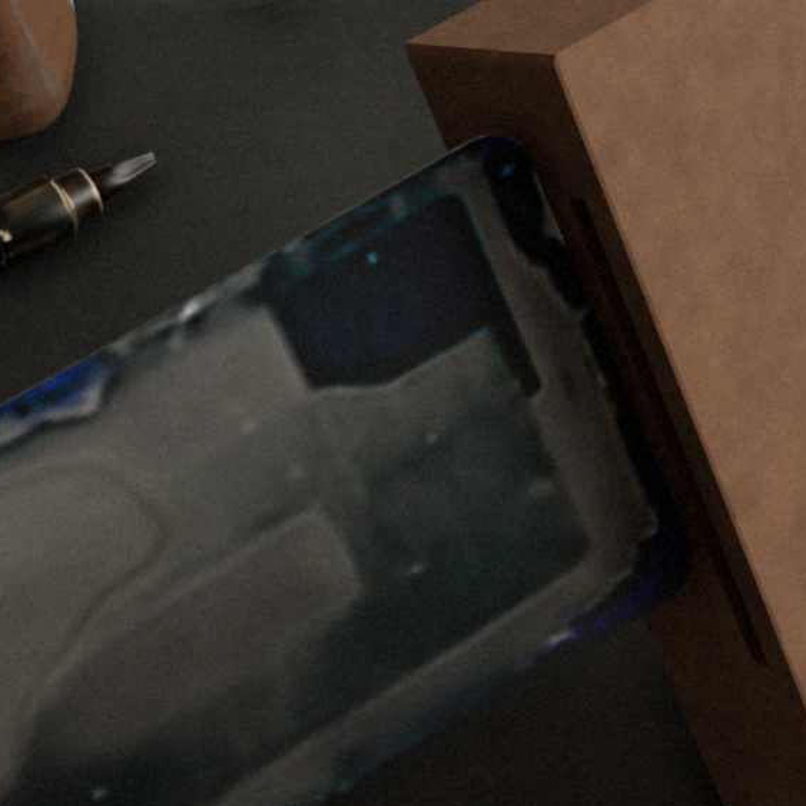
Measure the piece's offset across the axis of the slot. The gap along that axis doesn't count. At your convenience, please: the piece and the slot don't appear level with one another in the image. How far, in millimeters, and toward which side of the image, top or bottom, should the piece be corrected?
Toward the bottom, 14.9 mm

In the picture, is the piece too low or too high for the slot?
It's too high in the picture.

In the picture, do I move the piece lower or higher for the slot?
Move it lower in the picture.
